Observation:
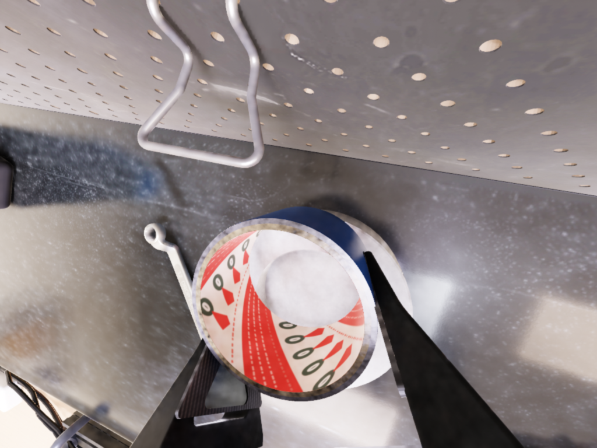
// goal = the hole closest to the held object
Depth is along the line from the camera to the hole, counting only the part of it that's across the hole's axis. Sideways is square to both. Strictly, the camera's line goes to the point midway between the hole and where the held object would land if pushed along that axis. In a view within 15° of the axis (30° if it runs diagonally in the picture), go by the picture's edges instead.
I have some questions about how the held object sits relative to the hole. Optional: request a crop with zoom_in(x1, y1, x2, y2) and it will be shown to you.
zoom_in(180, 110, 510, 440)
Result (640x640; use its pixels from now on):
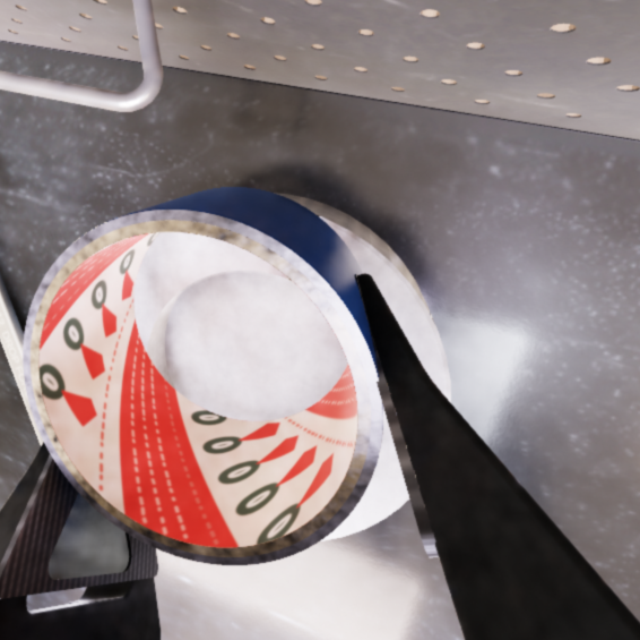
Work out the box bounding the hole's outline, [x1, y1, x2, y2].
[146, 270, 372, 486]
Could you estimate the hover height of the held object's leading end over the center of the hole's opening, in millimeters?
13.8 mm
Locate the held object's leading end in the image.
(237, 315)
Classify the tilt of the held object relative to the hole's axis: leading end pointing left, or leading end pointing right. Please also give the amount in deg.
0°
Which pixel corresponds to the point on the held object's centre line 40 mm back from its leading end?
(194, 379)
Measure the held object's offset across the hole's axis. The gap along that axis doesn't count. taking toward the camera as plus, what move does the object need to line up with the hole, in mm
-27.2 mm
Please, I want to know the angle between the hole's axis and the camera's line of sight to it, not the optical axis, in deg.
33°
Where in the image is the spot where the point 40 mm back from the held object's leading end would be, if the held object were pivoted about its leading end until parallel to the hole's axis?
(193, 379)
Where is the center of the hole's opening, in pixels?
(251, 382)
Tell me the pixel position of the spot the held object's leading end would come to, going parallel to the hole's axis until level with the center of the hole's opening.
(247, 301)
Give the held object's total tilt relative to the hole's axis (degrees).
1°
